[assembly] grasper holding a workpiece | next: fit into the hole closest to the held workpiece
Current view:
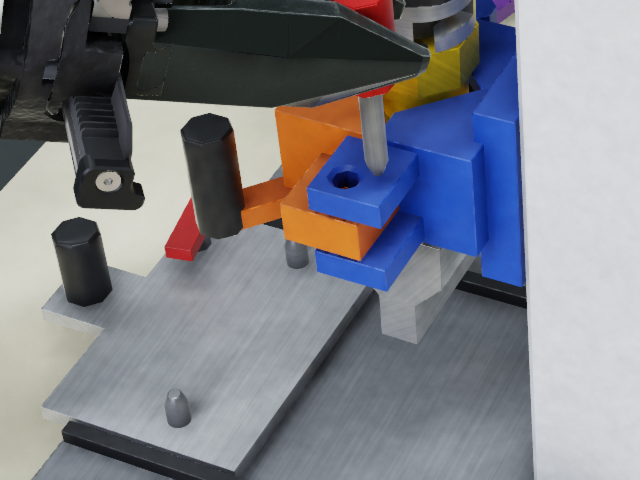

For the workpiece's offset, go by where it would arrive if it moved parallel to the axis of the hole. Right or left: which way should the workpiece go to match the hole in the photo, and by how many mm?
Left, 8.7 mm
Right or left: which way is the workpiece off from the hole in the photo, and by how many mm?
Right, 8.7 mm
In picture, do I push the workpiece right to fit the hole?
No
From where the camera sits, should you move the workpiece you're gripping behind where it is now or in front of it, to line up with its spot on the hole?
Behind
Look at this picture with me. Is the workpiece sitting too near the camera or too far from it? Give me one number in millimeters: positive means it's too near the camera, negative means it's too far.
+1.3 mm
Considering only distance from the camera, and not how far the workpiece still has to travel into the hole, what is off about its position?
It is too close to the camera
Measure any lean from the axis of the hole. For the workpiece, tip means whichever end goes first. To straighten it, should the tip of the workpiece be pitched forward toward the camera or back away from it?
The tip should be pitched forward toward the camera.
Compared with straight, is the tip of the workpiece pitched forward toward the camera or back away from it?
The tip is pitched back away from the camera.
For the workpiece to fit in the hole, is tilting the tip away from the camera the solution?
No
